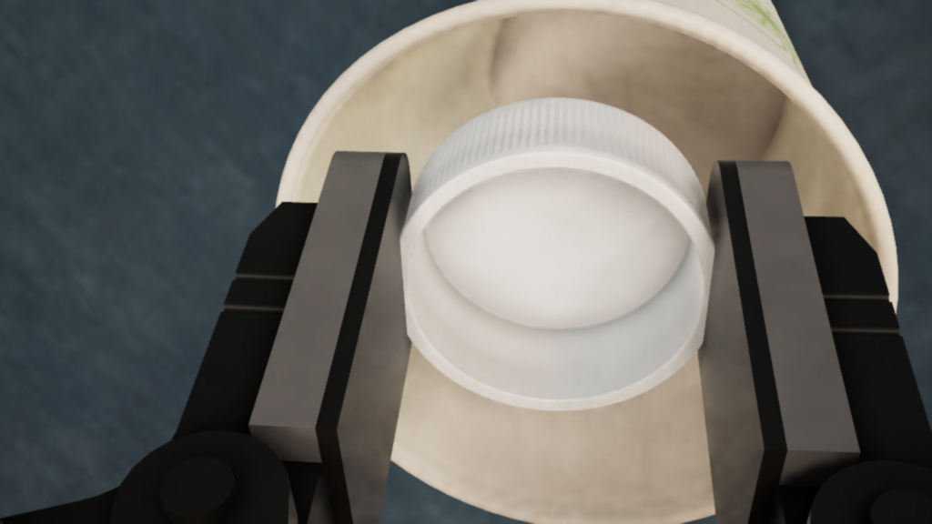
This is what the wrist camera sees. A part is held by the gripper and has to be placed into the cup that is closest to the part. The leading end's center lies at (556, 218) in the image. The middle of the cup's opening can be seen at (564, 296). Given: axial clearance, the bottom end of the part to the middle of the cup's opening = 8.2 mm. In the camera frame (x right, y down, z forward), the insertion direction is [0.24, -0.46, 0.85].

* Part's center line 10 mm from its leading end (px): (554, 274)
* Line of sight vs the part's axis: 34.5 degrees
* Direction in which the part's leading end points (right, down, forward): [0.09, -0.60, 0.80]
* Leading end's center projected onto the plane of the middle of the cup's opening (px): (569, 187)
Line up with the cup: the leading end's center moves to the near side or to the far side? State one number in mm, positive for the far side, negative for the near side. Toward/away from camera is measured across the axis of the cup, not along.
13.9
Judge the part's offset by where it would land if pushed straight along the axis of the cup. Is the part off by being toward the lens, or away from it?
Toward the lens, 13.9 mm.
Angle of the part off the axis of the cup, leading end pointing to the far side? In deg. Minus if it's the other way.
-5.9
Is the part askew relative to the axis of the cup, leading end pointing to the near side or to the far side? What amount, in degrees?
5.9 degrees to the near side
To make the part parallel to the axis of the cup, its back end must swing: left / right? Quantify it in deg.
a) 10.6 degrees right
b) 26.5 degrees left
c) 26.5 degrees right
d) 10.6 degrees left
d
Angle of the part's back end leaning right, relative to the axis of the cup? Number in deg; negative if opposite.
10.6
